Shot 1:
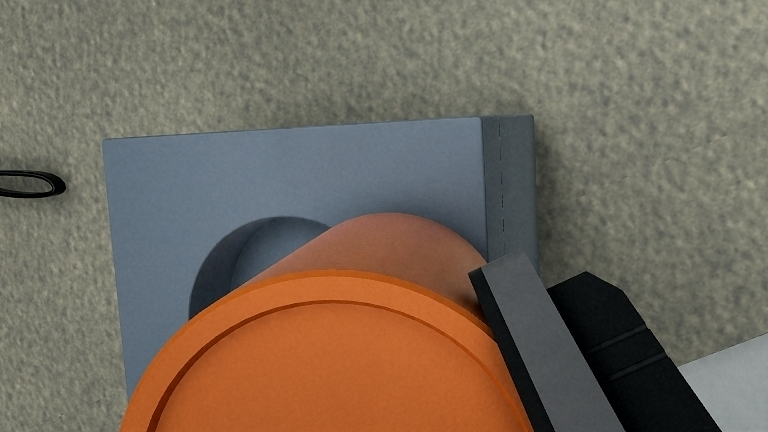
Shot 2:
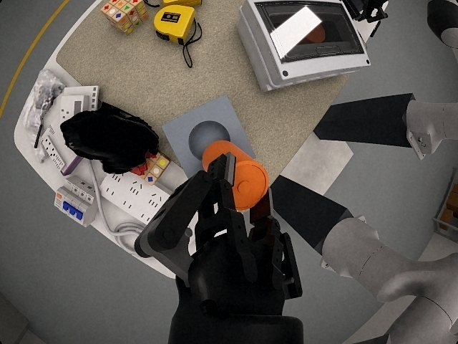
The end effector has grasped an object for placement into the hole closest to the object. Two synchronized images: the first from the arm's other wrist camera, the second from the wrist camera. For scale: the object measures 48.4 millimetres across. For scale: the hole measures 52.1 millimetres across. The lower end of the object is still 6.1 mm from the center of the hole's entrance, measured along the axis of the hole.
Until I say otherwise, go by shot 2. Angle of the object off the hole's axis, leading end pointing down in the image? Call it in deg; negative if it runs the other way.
-11.3
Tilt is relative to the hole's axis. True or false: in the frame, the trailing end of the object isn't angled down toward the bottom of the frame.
False
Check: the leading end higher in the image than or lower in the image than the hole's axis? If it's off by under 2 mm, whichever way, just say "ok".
Lower
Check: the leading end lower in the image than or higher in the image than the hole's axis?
Lower
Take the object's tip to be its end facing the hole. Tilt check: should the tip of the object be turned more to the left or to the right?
right
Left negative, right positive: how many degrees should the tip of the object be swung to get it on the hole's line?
8.2°
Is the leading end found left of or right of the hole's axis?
Right
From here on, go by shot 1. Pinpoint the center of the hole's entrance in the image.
[290, 332]
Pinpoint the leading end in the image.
[390, 328]
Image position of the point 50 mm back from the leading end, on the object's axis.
[365, 406]
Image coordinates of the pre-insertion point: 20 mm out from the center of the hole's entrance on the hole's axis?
[247, 359]
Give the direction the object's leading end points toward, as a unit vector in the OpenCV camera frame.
[0.08, -0.08, 0.99]
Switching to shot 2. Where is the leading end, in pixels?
[221, 159]
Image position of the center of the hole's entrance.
[209, 141]
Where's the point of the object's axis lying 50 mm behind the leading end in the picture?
[233, 174]
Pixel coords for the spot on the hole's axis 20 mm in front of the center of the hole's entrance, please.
[210, 142]
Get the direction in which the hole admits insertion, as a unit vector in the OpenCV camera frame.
[-0.15, -0.18, 0.97]
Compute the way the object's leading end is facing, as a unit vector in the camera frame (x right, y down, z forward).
[-0.28, -0.36, 0.89]
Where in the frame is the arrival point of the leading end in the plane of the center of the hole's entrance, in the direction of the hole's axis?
[220, 158]
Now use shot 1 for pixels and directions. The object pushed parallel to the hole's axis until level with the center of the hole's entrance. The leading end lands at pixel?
[398, 321]
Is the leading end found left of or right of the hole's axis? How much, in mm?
Right, 25.6 mm
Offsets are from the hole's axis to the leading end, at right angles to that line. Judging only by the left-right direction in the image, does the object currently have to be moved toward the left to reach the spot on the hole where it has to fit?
Yes
